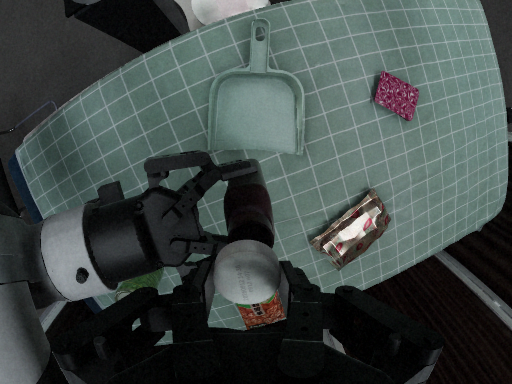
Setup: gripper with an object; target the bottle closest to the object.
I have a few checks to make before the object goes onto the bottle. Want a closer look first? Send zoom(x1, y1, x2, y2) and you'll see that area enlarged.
zoom(180, 190, 300, 310)
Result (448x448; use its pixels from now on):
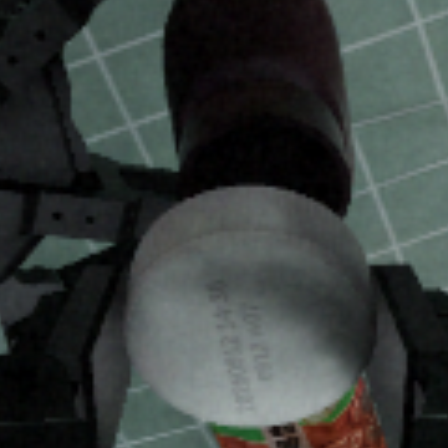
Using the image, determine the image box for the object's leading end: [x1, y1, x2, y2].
[130, 183, 369, 373]
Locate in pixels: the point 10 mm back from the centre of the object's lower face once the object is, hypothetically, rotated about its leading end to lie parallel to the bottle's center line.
(251, 321)
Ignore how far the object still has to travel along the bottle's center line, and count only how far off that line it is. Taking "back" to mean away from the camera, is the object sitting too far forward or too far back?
too far back
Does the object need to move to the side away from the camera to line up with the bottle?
No
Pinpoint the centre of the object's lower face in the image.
(250, 285)
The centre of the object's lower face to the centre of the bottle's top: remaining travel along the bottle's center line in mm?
26.6 mm
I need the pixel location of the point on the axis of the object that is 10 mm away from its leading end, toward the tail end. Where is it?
(250, 321)
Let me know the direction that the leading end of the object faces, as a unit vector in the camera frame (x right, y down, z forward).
[-0.03, -0.33, 0.94]
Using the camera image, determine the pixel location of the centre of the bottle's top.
(264, 193)
